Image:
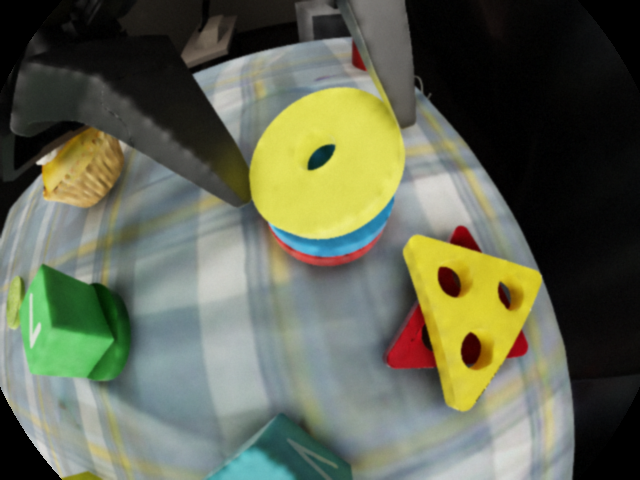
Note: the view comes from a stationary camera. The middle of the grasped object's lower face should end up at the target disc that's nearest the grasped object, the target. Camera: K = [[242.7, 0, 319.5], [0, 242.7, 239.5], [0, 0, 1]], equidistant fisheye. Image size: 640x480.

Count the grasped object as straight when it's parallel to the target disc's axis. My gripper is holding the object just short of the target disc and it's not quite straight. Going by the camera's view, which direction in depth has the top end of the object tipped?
Toward the camera
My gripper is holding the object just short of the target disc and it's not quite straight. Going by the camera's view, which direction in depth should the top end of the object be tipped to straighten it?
Away from the camera
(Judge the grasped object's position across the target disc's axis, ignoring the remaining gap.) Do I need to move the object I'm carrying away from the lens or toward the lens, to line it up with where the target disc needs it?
I need to move it away from the lens.
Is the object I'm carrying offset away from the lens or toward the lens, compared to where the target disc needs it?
It's offset toward the lens.
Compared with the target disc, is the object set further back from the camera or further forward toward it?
Further forward
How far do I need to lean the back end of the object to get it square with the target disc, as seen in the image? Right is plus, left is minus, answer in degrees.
24°
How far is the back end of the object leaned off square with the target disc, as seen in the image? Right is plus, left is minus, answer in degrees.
-24°
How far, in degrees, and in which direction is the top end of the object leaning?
24° to the left
